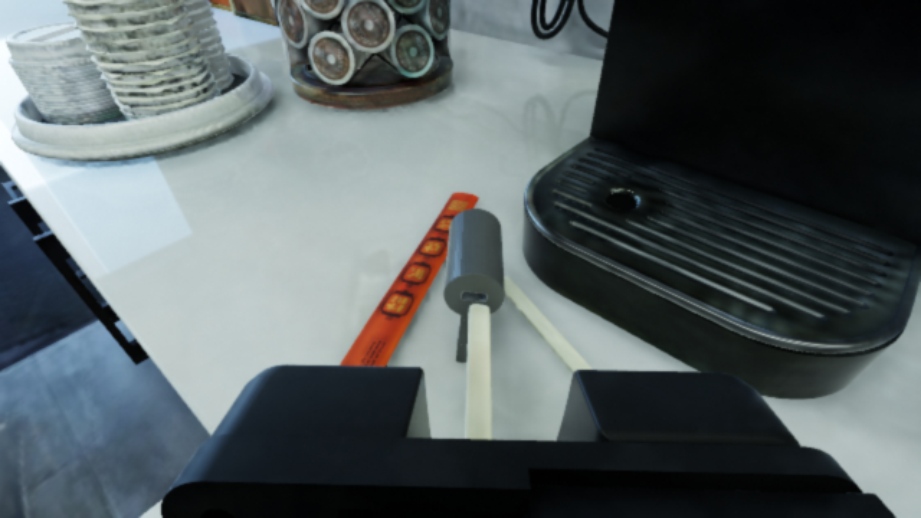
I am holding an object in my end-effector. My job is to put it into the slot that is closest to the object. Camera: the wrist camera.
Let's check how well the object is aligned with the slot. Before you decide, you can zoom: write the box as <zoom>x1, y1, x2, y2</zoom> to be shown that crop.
<zoom>420, 240, 570, 390</zoom>
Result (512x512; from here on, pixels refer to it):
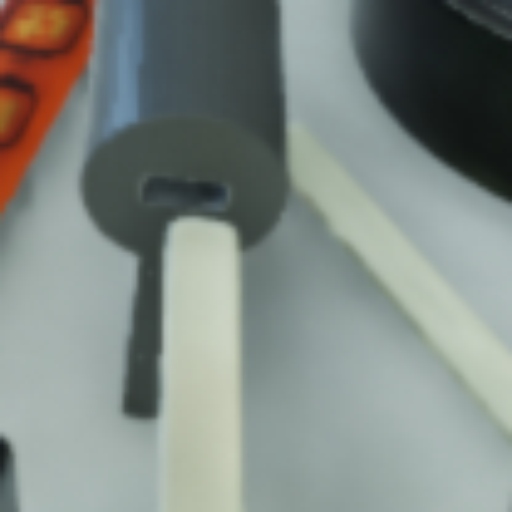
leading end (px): [201, 223]
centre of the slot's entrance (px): [184, 193]
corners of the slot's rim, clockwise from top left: [145, 175], [229, 184], [222, 211], [140, 202]
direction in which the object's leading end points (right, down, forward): [0.03, -0.72, 0.69]
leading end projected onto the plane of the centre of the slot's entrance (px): [202, 205]
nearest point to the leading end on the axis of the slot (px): [184, 211]

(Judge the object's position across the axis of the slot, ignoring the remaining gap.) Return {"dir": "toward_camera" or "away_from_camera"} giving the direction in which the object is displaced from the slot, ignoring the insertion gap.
{"dir": "away_from_camera"}

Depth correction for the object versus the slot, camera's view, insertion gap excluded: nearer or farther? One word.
nearer

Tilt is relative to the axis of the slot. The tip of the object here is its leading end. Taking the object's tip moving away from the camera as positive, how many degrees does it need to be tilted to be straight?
6°

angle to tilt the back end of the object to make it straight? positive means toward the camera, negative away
+6°

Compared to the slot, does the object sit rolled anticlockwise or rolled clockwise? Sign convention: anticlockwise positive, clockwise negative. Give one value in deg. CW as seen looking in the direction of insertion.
0
